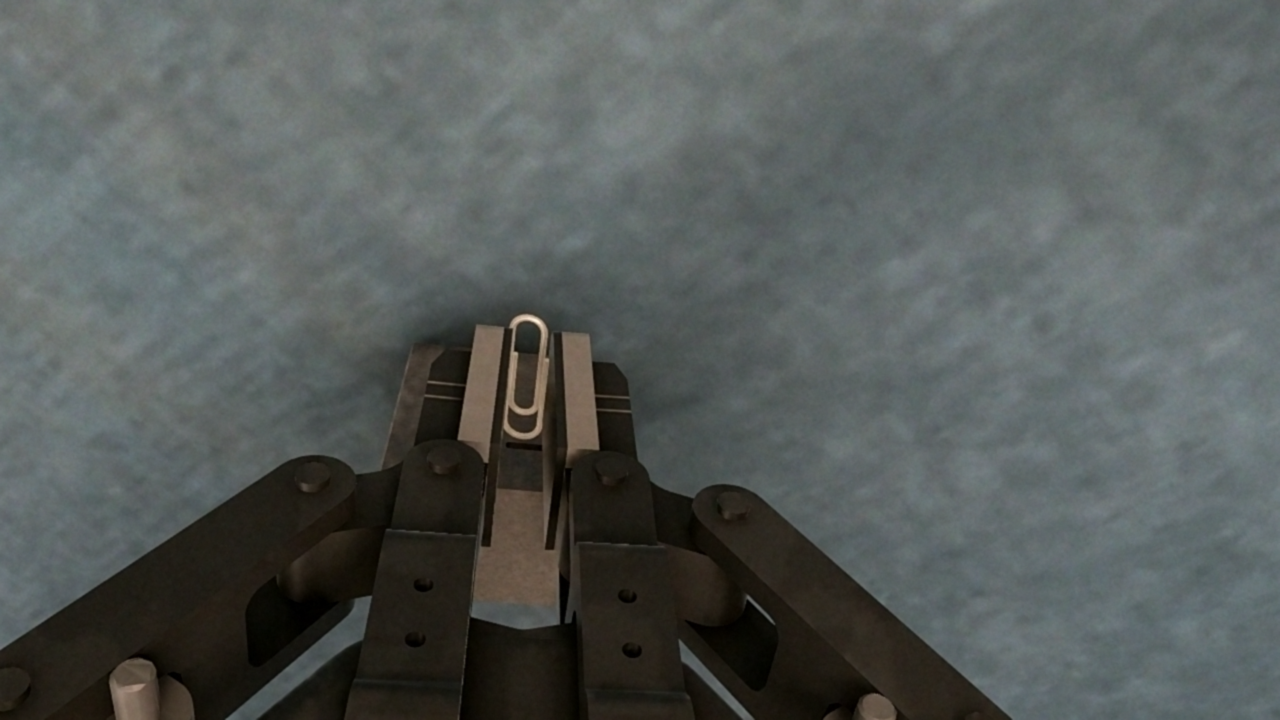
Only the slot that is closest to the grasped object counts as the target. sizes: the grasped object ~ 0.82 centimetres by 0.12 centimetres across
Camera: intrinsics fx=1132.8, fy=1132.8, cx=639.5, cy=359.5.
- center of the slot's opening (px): [528, 446]
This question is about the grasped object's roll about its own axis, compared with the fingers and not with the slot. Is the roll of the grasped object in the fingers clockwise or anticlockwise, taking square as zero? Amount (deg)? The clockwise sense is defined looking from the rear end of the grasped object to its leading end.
11.8° clockwise
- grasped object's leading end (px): [520, 438]
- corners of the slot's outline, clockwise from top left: [505, 441], [550, 445], [550, 451], [505, 447]
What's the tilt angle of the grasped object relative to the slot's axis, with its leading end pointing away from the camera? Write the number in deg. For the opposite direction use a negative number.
+0.9
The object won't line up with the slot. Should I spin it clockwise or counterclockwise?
Spin it 9.8° counterclockwise.
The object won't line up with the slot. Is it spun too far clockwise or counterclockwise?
It's spun 9.8° too far clockwise.
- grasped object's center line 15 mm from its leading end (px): [526, 376]
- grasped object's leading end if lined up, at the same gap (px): [530, 425]
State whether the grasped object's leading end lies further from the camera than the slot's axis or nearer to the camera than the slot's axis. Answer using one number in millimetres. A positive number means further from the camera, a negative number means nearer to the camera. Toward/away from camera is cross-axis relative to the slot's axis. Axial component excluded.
-4.4
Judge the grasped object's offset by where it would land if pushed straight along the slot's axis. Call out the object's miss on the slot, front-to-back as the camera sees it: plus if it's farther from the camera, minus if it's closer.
-4.4 mm
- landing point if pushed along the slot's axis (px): [518, 459]
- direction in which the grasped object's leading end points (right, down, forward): [-0.14, 0.82, 0.55]
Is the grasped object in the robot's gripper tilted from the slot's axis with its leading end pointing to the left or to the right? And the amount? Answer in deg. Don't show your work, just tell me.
0.4° left
